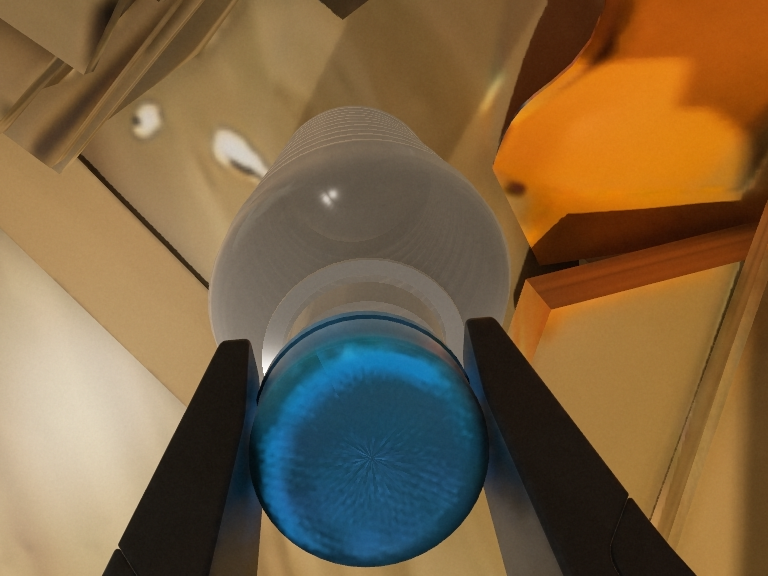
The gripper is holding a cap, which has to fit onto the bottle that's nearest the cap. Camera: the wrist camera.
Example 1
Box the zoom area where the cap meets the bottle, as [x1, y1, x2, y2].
[170, 160, 540, 530]
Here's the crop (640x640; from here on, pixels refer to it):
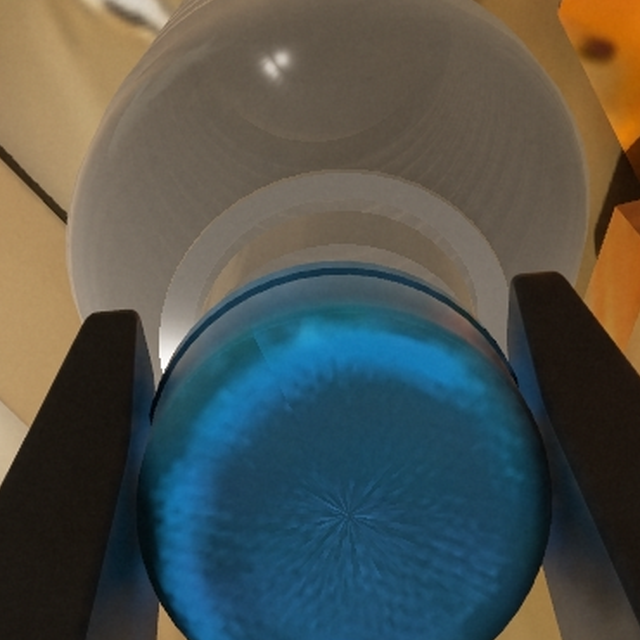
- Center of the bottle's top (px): [338, 383]
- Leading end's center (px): [338, 448]
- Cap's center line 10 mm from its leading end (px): [345, 487]
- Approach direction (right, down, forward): [-0.08, -0.30, 0.95]
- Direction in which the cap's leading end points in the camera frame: [-0.07, -0.16, 0.98]
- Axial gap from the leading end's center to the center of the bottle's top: 0.0080 m
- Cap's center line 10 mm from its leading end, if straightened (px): [347, 505]
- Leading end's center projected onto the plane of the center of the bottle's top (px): [332, 407]
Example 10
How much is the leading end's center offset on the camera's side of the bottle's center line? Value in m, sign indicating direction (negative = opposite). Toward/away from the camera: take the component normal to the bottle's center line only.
-0.0023
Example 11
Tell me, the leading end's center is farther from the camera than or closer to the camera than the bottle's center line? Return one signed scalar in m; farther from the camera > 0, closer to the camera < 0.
+0.0023
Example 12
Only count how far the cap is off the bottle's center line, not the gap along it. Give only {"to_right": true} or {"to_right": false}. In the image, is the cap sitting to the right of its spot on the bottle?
{"to_right": false}
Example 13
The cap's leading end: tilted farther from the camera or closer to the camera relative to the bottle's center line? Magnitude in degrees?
9 deg farther
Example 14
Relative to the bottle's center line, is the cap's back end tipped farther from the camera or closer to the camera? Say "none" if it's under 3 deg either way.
Closer
